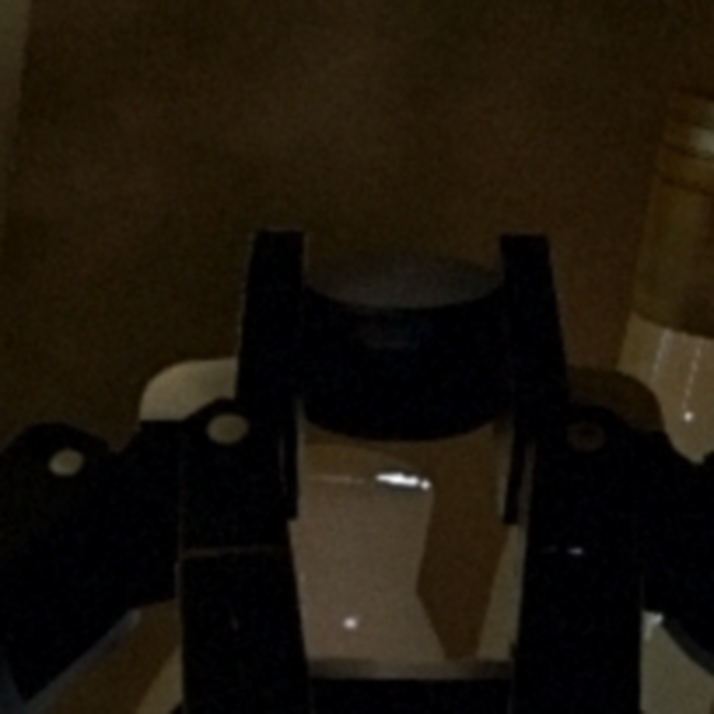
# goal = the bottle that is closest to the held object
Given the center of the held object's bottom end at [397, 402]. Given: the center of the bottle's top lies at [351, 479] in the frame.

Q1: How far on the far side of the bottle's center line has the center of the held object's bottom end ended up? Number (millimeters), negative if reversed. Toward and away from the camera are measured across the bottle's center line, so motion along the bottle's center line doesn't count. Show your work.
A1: Bottom at [397, 402], bottle at [351, 479]
Gap along the axis ≈ 13.1 mm
Pushed straight on, it lands at [382, 484]
Its miss has a component of 0.9 px away from the camera
Scale that way ≈ 2.72 px/mm
Offset = 0.9 / 2.72 = 0.3 mm
Final answer: 0.3
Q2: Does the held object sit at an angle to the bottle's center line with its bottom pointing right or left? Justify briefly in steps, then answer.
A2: Bottom at [397, 402]
10 mm back along its center line: [399, 337]
If it were straight, that would be at [409, 337]
The difference has a component of 10.1 px left
At about 7.02 px/mm, that's 10.1 / 7.02 = 1.4 mm
Its top leans asin(1.4 / 10) = 8° that way, so its bottom points right
Final answer: right
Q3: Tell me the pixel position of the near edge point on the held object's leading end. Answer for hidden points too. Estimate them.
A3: [391, 443]
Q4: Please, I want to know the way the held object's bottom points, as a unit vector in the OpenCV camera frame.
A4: [-0.03, 0.94, 0.35]
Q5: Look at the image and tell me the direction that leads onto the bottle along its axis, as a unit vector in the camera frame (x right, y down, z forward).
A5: [-0.18, 0.93, 0.32]
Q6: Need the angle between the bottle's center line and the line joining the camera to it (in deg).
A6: 66
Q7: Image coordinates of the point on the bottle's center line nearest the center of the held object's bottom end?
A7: [365, 397]
